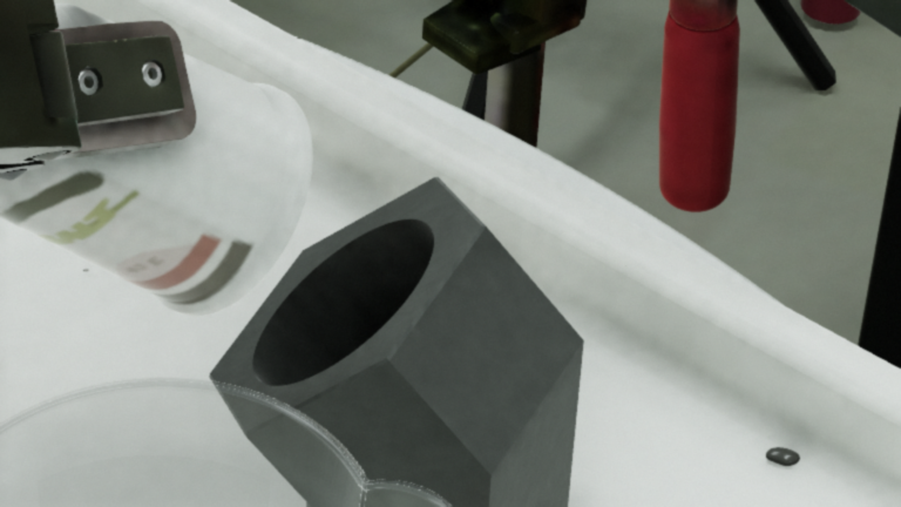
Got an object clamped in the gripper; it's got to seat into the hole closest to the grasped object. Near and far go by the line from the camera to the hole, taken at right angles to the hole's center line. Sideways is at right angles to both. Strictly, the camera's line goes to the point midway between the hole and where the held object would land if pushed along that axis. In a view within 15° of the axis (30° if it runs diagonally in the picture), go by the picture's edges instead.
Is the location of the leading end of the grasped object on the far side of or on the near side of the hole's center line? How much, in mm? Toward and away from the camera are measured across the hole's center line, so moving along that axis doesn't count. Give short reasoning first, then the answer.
Leading end at [232, 202], hole at [342, 301]
Gap along the axis ≈ 43.9 mm
Pushed straight in, it lands at [379, 367]
Its miss has a component of 73.8 px to the near side
Scale that way ≈ 2.05 px/mm
Offset = 73.8 / 2.05 = 36.0 mm
Answer: near side, 36.0 mm

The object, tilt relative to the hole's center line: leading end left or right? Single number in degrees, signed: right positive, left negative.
+19

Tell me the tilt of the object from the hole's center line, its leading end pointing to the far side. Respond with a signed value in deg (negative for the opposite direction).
+16

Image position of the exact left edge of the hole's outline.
[256, 378]

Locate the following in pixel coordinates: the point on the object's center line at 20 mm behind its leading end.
[148, 163]

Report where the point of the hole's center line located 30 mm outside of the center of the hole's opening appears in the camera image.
[247, 194]

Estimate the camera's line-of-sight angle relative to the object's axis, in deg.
56 degrees

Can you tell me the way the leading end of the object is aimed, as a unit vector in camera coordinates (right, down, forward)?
[0.71, 0.34, 0.62]

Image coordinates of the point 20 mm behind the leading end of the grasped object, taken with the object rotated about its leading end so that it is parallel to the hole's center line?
[162, 124]
